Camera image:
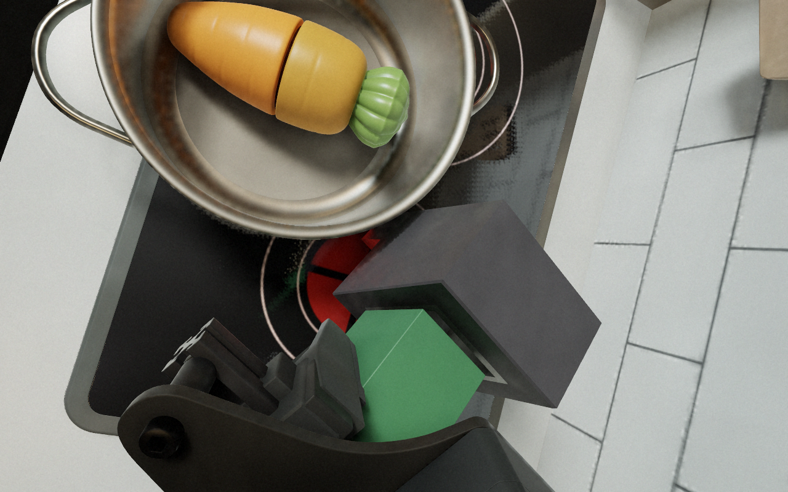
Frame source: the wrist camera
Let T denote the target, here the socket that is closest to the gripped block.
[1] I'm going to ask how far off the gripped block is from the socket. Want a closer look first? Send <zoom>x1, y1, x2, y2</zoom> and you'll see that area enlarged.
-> <zoom>280, 240, 530, 490</zoom>
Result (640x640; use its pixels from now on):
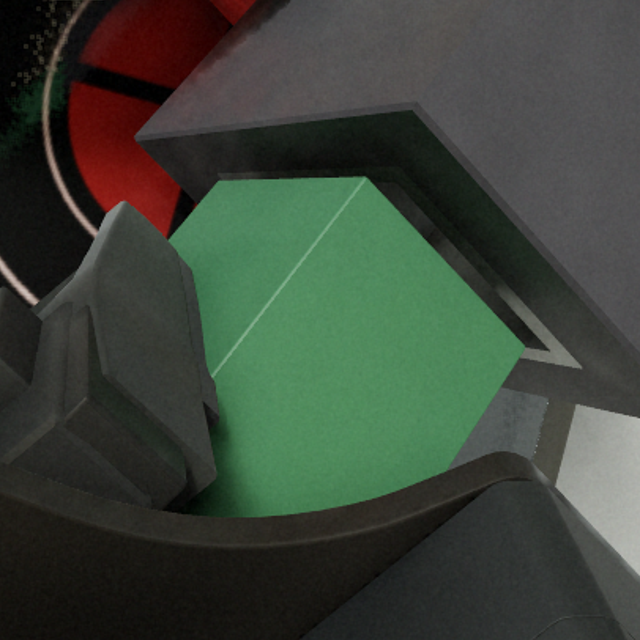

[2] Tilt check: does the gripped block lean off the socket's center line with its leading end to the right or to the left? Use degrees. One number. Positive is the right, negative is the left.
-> 0.4

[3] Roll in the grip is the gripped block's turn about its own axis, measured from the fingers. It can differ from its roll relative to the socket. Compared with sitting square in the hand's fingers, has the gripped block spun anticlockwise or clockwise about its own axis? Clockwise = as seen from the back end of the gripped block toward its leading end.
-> Anticlockwise

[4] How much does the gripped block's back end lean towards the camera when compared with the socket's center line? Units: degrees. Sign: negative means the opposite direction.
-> -0.9

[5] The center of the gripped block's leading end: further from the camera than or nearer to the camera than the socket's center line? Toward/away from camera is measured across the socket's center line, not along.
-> Nearer

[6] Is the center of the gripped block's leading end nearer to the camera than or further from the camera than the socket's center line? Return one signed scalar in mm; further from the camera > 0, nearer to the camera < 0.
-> -6

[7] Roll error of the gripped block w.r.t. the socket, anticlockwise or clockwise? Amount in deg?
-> 0.9° anticlockwise

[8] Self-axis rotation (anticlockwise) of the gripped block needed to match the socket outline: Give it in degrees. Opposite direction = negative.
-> -0.9

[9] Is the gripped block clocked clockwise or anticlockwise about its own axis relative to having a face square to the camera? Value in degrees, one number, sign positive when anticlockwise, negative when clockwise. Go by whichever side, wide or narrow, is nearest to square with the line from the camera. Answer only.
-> -25.3
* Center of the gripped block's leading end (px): [358, 255]
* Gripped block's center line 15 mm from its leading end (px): [280, 359]
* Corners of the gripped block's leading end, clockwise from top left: [218, 179], [366, 175], [527, 347], [352, 315]
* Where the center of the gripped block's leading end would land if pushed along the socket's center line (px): [374, 234]
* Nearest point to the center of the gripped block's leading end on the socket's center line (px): [365, 281]
